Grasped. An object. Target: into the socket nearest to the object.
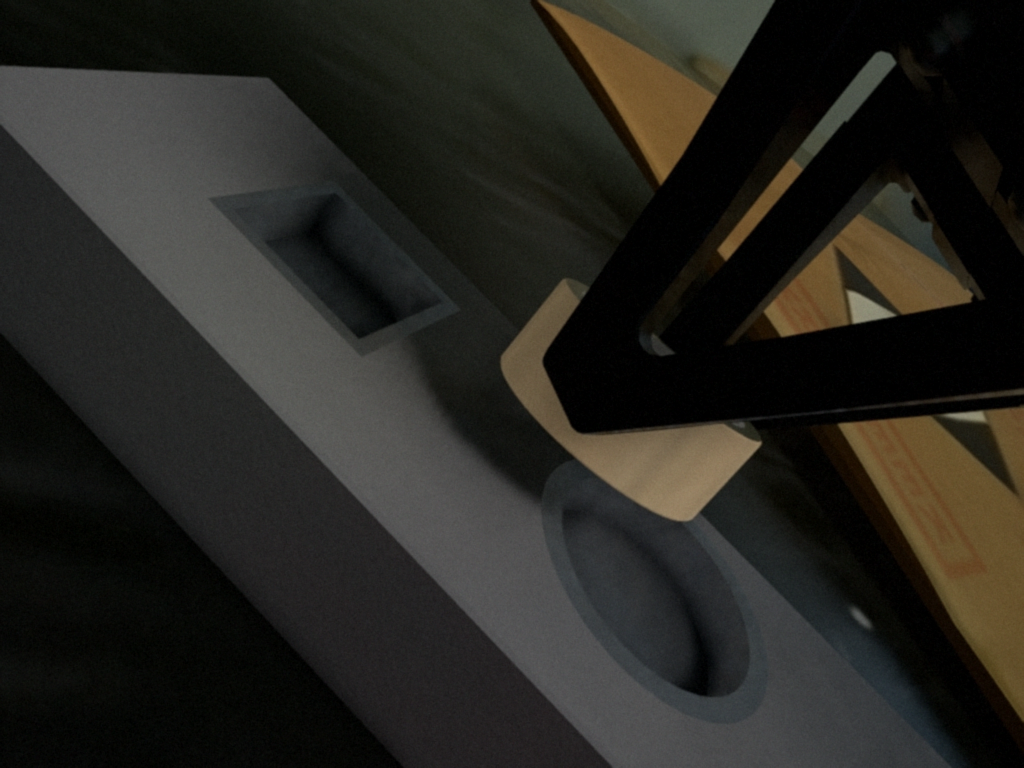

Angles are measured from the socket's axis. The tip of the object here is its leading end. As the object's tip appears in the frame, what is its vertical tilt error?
Tip tilted down

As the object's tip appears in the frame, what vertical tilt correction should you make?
Tip tilted up

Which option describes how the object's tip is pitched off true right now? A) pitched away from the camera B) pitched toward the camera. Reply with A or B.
B

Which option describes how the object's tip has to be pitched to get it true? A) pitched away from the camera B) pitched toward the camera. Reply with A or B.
A

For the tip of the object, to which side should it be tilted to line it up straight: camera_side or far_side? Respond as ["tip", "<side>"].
["tip", "far_side"]

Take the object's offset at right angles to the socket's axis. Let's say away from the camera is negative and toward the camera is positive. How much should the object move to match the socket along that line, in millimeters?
-1.8 mm

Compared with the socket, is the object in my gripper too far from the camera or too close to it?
It's too close to the camera.

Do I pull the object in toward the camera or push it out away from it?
Push it out away from the camera, 1.8 mm.

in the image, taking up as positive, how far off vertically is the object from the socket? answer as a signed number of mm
+25.1 mm

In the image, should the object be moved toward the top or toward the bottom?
Bottom

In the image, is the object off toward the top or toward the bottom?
Top
